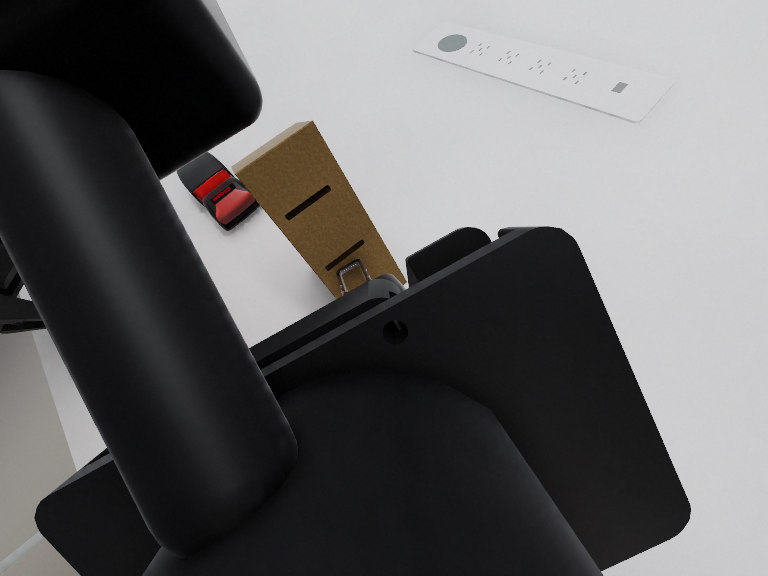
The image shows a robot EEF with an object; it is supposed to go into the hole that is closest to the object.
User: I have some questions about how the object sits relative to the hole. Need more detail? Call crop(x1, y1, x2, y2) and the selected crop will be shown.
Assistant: crop(300, 210, 400, 310)
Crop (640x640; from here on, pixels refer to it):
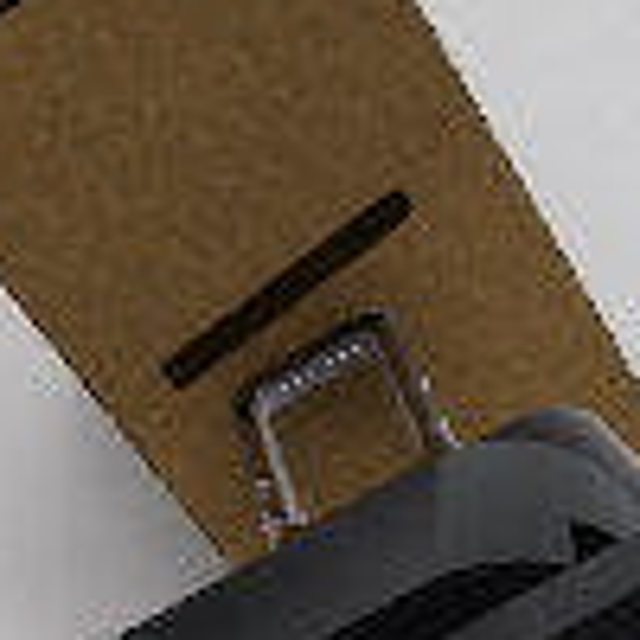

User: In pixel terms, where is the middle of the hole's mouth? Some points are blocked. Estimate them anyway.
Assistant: (288, 288)

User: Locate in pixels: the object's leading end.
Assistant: (308, 351)

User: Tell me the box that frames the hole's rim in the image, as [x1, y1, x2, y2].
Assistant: [162, 188, 413, 392]

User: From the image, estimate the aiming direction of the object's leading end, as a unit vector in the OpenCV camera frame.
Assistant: [-0.29, -0.56, 0.78]

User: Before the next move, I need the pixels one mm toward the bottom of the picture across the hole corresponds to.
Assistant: 9.0

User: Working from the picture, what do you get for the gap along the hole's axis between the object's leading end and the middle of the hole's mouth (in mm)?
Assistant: 1.5 mm

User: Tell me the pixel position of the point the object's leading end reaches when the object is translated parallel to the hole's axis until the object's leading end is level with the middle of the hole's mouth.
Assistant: (303, 346)

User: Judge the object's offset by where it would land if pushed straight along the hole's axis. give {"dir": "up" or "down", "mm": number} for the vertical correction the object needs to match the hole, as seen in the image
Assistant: {"dir": "up", "mm": 6.7}

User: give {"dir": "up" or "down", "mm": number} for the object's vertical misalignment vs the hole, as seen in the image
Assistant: {"dir": "down", "mm": 6.7}

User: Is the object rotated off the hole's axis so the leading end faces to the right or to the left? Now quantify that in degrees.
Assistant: Right, 9°

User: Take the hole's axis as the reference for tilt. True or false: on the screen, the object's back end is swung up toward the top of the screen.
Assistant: False

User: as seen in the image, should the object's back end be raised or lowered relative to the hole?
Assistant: it should be raised.

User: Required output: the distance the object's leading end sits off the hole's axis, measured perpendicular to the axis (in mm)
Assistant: 6.8 mm
